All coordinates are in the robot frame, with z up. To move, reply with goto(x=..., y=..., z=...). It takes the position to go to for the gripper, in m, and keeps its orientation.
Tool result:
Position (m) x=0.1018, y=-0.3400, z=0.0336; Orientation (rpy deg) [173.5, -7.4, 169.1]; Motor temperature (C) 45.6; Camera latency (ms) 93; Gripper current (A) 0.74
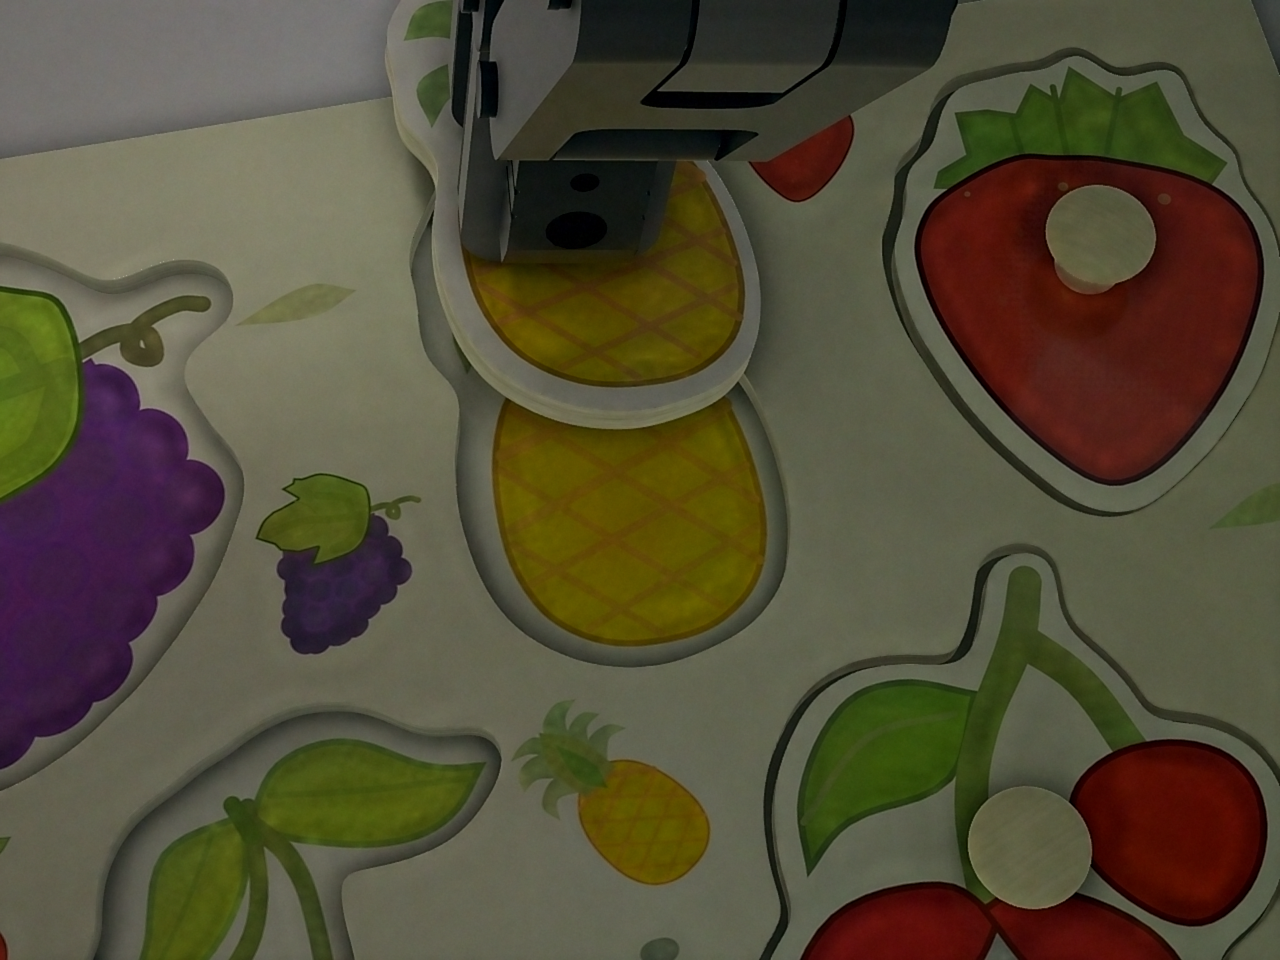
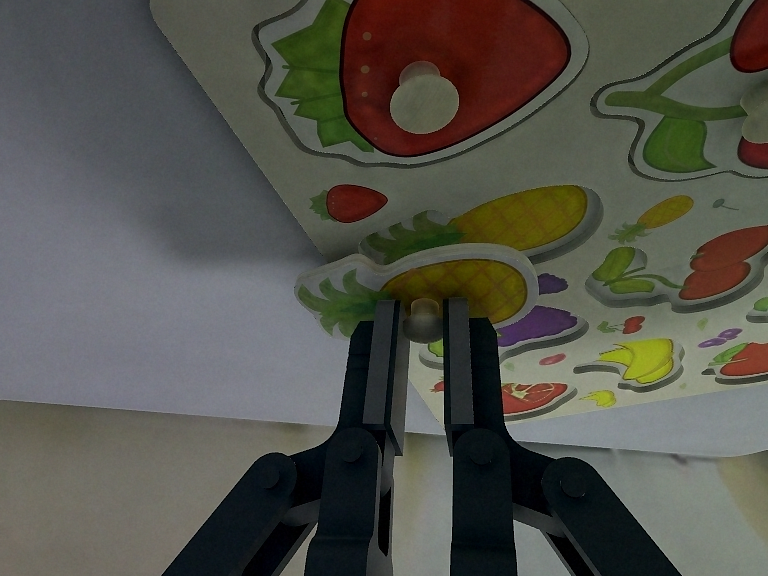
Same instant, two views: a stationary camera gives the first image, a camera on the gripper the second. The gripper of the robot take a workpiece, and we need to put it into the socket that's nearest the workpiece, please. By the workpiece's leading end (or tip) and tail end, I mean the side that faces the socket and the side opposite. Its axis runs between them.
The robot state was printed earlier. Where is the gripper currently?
x=0.1018, y=-0.3400, z=0.0336
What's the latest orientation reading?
[173.5, -7.4, 169.1]
